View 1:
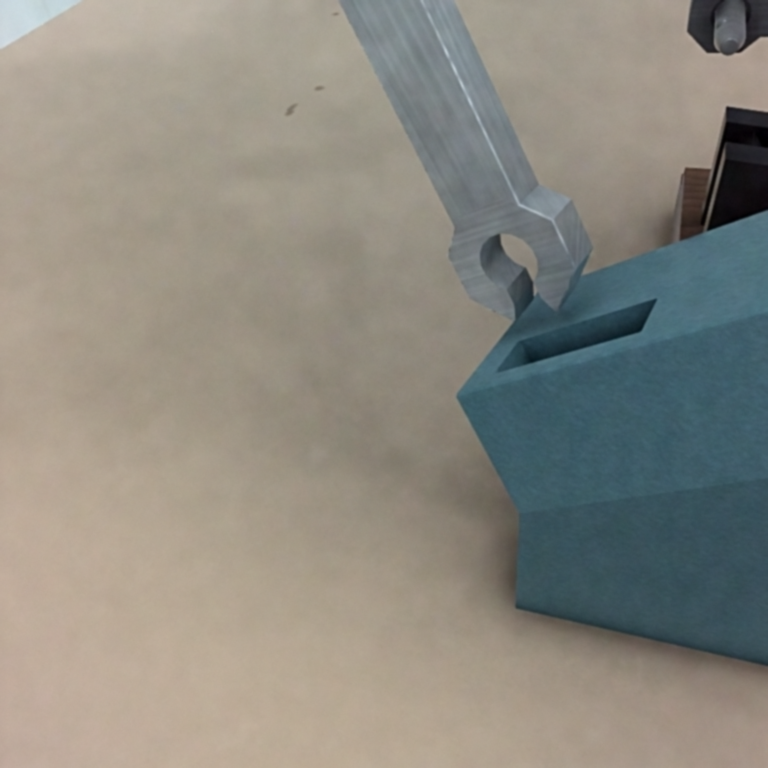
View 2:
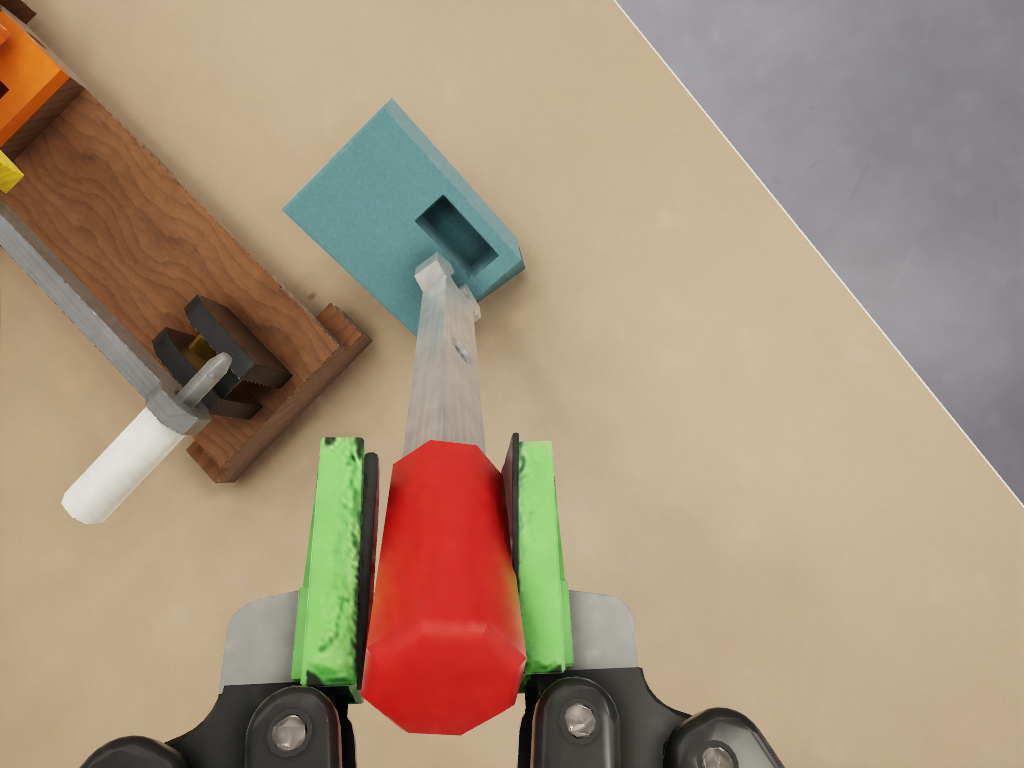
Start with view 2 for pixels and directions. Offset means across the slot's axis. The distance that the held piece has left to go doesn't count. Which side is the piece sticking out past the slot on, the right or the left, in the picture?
left

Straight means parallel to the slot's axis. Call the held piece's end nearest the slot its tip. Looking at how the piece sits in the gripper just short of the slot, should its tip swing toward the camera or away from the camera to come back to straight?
Its tip should swing 4° toward the camera.

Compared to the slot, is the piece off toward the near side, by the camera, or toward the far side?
Toward the far side, 15.9 mm.

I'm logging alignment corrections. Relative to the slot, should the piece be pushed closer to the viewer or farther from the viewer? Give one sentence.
It should be pushed closer to the viewer.

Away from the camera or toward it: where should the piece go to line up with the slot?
Toward it

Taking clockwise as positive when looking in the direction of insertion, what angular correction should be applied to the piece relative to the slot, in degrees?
-6°

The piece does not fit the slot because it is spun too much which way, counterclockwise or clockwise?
clockwise
